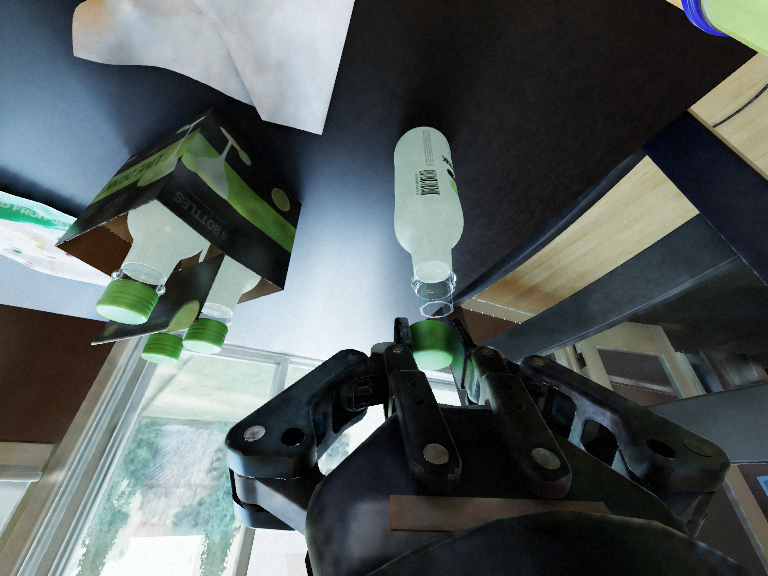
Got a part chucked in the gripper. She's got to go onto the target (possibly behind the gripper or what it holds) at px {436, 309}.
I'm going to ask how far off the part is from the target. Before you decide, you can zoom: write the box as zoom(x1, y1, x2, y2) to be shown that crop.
zoom(380, 270, 480, 370)
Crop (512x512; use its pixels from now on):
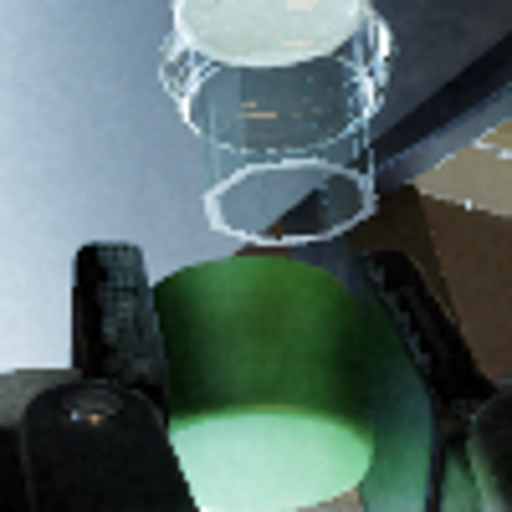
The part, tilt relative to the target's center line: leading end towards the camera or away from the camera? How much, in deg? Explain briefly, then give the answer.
Leading end at [243, 317]
10 mm back along its center line: [250, 398]
If it were straight, that would be at [250, 402]
The difference has a component of 3.8 px towards the camera
At about 3.68 px/mm, that's 3.8 / 3.68 = 1.0 mm
Its rear end leans asin(1.0 / 10) = 6° that way, so its leading end points away from the camera
So: away, 6°
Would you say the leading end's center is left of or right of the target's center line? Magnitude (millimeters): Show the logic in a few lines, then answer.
Leading end at [243, 317], target at [290, 203]
Gap along the axis ≈ 13.9 mm
Pushed straight on, it lands at [235, 206]
Its miss has a component of 54.9 px left
Scale that way ≈ 8.82 px/mm
Offset = 54.9 / 8.82 = 6.2 mm
So: left, 6.2 mm
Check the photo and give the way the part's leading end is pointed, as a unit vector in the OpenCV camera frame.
[0.02, -0.77, 0.64]
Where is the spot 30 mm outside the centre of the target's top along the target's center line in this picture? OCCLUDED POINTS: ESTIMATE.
[315, 455]
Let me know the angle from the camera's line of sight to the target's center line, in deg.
61°
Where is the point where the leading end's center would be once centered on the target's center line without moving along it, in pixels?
[301, 313]
